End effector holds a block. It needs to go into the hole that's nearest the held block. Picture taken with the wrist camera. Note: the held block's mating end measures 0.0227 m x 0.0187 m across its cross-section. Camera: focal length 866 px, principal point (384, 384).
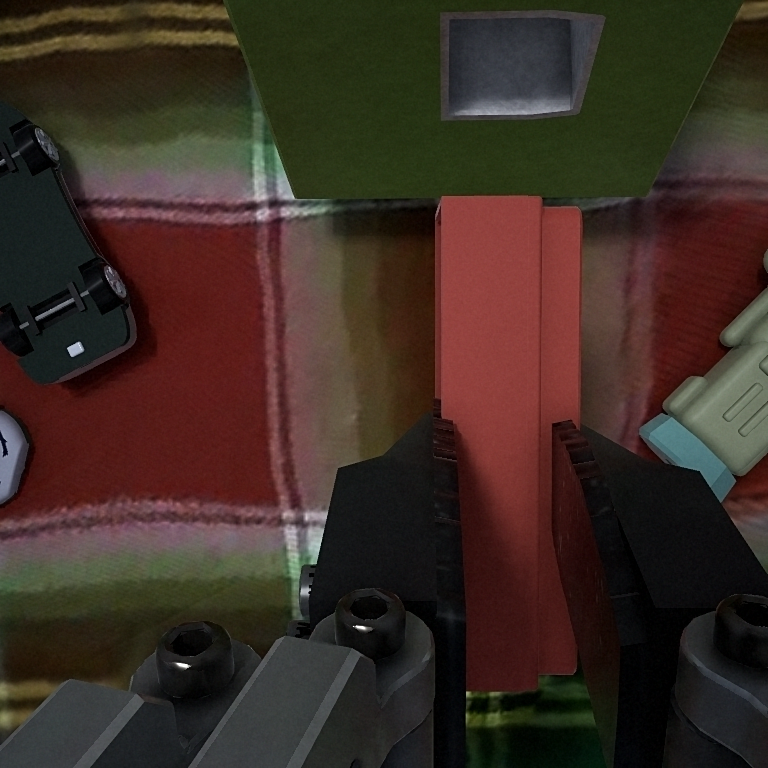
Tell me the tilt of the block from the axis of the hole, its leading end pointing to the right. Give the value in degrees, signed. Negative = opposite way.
1
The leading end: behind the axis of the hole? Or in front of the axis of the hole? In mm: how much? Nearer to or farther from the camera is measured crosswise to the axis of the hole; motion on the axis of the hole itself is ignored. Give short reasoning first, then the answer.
Leading end at (503, 206), hole at (515, 70)
Gap along the axis ≈ 23.2 mm
Pushed straight in, it lands at (501, 64)
Its miss has a component of 6.5 px toward the viewer
Scale that way ≈ 3.99 px/mm
Offset = 6.5 / 3.99 = 1.6 mm
Final answer: In front, 1.6 mm
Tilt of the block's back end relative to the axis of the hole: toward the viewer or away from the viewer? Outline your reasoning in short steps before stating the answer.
If it were straight, the block would be seen about 64° from end-on
It's seen about 83° from end-on
Its back end leans 83 - 64 = 19° away from the viewer, so its leading end points toward the viewer
Final answer: Away
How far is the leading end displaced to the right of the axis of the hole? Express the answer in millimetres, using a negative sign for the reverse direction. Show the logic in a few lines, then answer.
Leading end at (503, 206), hole at (515, 70)
Gap along the axis ≈ 23.2 mm
Pushed straight in, it lands at (501, 64)
Its miss has a component of 13.6 px to the left
Scale that way ≈ 6.72 px/mm
Offset = 13.6 / 6.72 = 2.0 mm
Final answer: -2.0
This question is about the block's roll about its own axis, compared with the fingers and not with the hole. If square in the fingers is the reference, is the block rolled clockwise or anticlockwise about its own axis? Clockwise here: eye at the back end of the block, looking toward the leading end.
Clockwise
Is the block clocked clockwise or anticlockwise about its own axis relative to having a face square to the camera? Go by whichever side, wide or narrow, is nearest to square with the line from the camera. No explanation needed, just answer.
Clockwise
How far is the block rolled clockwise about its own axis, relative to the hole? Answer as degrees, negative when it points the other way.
3
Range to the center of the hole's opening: 14.1 cm
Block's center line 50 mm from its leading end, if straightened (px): (506, 562)
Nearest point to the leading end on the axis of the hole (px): (517, 210)
